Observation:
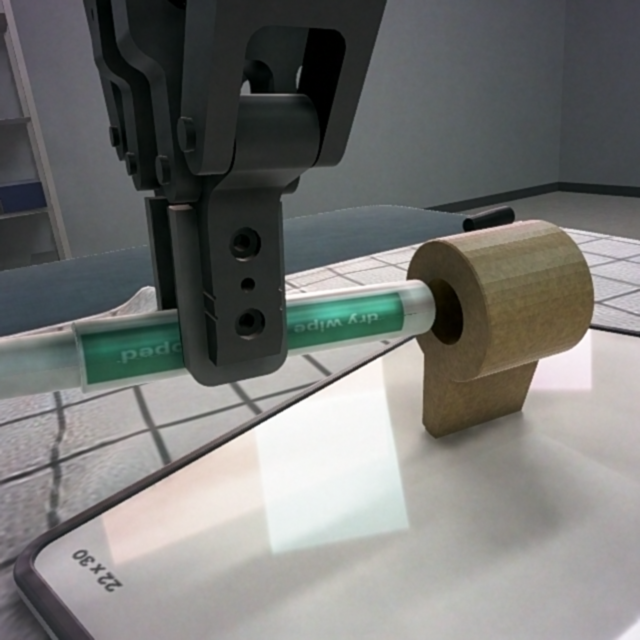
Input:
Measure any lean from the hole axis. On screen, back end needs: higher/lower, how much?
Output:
Lower, 4°
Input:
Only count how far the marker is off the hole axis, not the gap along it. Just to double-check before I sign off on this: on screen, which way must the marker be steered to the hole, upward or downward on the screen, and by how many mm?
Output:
Downward, 2.9 mm
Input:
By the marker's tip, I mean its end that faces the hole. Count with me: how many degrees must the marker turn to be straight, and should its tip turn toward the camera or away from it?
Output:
7 degrees, toward the camera.
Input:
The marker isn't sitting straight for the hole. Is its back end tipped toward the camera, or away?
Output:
Toward
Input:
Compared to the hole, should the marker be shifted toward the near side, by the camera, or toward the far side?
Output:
Toward the near side, 2.6 mm.
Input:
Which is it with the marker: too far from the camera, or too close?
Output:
Too far from the camera, 2.6 mm.
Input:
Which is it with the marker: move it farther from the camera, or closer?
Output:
Move it closer to the camera, 2.6 mm.
